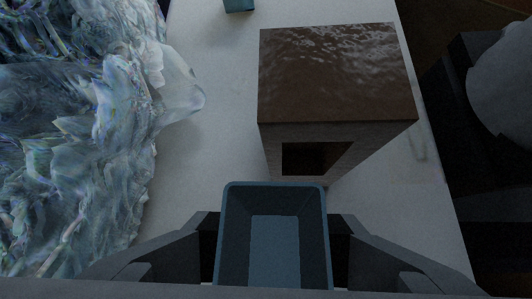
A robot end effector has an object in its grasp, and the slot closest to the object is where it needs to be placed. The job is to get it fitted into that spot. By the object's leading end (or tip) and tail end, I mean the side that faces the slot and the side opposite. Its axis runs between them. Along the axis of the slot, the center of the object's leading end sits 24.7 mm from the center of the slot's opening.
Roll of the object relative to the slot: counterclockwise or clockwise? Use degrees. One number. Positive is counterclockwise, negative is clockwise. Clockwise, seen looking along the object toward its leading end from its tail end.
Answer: -1

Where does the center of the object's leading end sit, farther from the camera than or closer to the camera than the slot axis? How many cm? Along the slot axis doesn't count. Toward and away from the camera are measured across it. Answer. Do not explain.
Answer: 2.37 cm closer

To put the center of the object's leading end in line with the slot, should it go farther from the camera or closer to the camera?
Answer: farther

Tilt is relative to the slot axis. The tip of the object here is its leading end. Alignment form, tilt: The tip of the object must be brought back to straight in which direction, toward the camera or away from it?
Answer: The tip must be brought back 6° toward the camera.

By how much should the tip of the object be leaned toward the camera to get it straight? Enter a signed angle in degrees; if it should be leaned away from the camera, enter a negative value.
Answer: 6°

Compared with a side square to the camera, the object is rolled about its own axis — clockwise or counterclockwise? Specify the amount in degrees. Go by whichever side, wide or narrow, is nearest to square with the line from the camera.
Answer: 1 degree counterclockwise

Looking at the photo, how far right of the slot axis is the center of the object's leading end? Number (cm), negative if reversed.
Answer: -1.79

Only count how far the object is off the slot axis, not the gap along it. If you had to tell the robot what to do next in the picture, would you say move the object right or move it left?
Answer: I'd say move it right.

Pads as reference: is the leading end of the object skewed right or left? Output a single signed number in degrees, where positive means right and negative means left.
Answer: 0
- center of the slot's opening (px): [308, 163]
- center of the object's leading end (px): [274, 202]
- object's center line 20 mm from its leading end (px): [273, 252]
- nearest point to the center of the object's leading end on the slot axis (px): [310, 206]
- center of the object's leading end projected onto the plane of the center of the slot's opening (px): [274, 151]
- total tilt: 6 degrees
